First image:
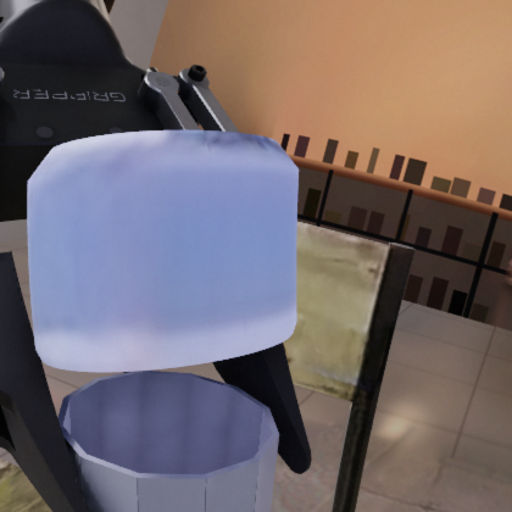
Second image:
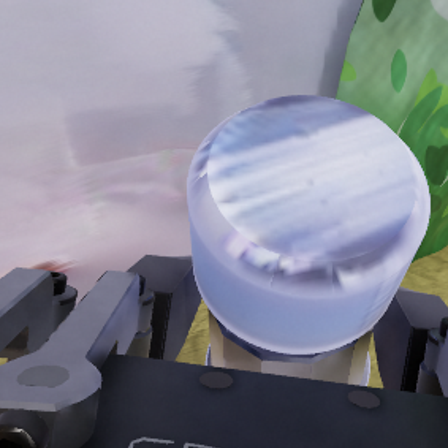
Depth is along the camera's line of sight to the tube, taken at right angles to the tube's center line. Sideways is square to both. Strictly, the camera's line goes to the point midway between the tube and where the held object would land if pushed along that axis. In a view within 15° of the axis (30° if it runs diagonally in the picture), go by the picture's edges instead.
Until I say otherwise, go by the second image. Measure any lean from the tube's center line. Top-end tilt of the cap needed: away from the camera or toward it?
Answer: The top end needs tilting 13° away from the camera.

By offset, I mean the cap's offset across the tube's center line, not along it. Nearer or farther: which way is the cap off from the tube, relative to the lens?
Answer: Nearer

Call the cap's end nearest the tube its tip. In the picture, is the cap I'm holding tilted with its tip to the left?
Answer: Yes
